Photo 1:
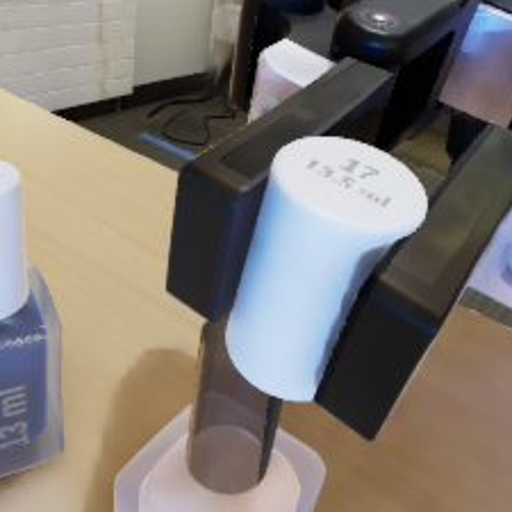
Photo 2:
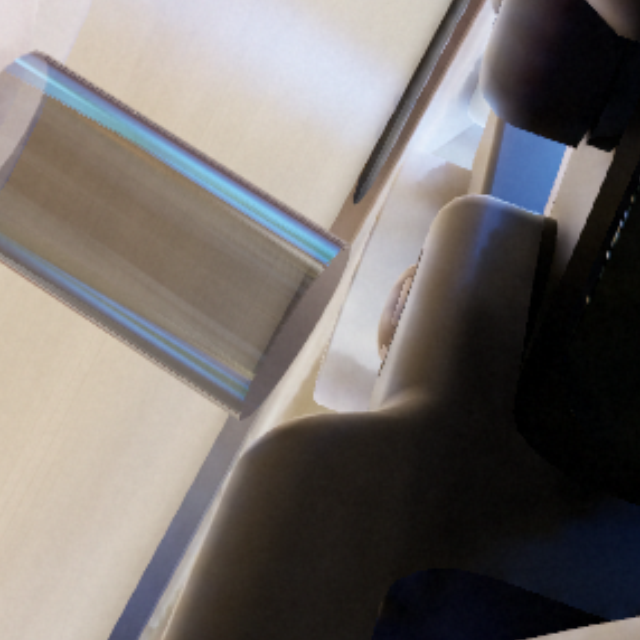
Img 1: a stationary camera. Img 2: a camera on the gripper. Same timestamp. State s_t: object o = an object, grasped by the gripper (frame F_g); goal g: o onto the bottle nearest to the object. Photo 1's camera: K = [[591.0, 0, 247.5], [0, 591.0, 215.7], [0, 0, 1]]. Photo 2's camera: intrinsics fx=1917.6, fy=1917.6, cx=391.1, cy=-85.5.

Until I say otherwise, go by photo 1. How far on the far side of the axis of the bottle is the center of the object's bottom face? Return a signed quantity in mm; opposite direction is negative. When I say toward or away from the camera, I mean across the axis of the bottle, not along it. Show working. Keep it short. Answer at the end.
Photo 1: leading end at (289, 344), bottle at (248, 336)
Photo 2: leading end at (364, 273), bottle at (297, 332)
Let g be the gap along the axis, d the offset away from photo 1's camera, and s the offset to the right in photo 1
s ≈ 5.6 mm
In photo 1 it looks -0.2 mm out along the axis: 0.77 g + 0.64 d - 0.03 s = -0.2
In photo 2 it looks 1.6 mm out along the axis: 0.99 g - 0.08 d - 0.1 s = 1.6
Solving: g = 2.0 mm, d = -2.4 mm
Answer: -2.4
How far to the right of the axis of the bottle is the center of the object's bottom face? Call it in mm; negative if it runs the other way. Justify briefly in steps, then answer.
Leading end at (289, 344), bottle at (248, 336)
Gap along the axis ≈ 2.0 mm
Pushed straight on, it lands at (287, 356)
Its miss has a component of 41.7 px right
Scale that way ≈ 7.39 px/mm
Offset = 41.7 / 7.39 = 5.6 mm
Answer: +5.6
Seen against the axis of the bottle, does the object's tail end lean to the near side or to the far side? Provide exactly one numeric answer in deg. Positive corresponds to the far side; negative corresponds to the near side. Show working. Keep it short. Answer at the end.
If it were straight, the object would be seen about 50° from end-on
It's seen about 41° from end-on
Its tail end leans 50 - 41 = 9° to the near side, so its leading end points to the far side
Answer: -9
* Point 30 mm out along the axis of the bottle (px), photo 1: (284, 132)
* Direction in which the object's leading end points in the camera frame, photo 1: [-0.19, 0.76, 0.62]
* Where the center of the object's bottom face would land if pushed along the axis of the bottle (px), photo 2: (337, 256)
